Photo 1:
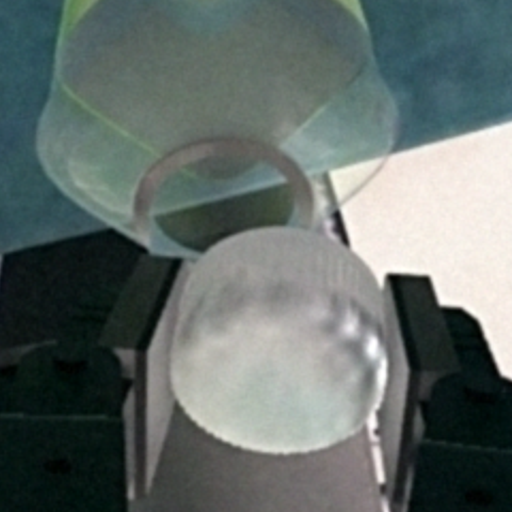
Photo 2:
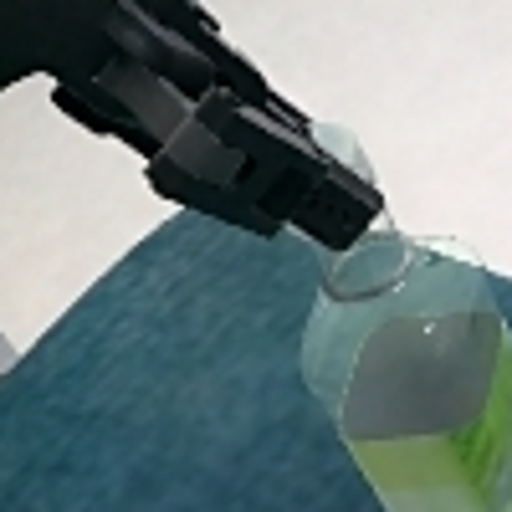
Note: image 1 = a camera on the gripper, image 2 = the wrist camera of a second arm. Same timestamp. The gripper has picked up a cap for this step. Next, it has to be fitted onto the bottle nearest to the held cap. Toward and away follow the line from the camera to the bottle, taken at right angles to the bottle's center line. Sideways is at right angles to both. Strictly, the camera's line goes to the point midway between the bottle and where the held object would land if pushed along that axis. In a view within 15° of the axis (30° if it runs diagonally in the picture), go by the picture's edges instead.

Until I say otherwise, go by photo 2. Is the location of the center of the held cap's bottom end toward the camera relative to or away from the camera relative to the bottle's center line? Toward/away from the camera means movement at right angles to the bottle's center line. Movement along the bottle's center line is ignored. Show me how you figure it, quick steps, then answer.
Photo 2: leading end at (329, 197), bottle at (366, 263)
Photo 1: leading end at (283, 308), bottle at (224, 213)
Let g be the gap along the axis, d the offset away from photo 2's camera, and s the offset to the right in photo 2
s ≈ -1.6 mm
In photo 2 it looks 23.7 mm out along the axis: 0.81 g + 0.58 d = 23.7
In photo 1 it looks 8.1 mm across the axis (right is positive): 0.97 d - 0.24 s = 8.1
Solving: g = 23.6 mm, d = 8.0 mm
=> Away
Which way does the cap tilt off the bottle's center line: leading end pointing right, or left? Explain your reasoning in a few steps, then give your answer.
Leading end at (329, 197)
10 mm back along its center line: (316, 176)
If it were straight, that would be at (317, 172)
The difference has a component of 2.9 px left
At about 3.34 px/mm, that's 2.9 / 3.34 = 0.9 mm
Its back end leans asin(0.9 / 10) = 5° that way, so its leading end points right
=> Right
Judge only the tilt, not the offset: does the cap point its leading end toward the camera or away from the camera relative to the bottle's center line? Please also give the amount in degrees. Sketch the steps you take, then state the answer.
If it were straight, the cap would be seen about 58° from end-on
It's seen about 48° from end-on
Its back end leans 58 - 48 = 10° toward the camera, so its leading end points away from the camera
=> 10° away
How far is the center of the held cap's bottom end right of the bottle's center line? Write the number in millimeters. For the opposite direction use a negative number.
-1.6
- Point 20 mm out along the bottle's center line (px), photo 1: (230, 295)
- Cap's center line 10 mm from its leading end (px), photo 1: (279, 350)
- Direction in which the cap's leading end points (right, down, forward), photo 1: [0.02, -0.45, 0.89]
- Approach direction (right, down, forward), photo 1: [-0.13, -0.56, 0.82]
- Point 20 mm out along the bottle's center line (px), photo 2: (343, 215)
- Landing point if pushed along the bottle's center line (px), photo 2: (355, 252)
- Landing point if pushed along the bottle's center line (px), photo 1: (270, 212)
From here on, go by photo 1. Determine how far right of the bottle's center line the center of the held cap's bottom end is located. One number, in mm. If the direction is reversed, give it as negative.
8.1
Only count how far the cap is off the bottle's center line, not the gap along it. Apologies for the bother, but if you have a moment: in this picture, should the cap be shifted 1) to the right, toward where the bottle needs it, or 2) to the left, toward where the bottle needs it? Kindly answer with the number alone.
2
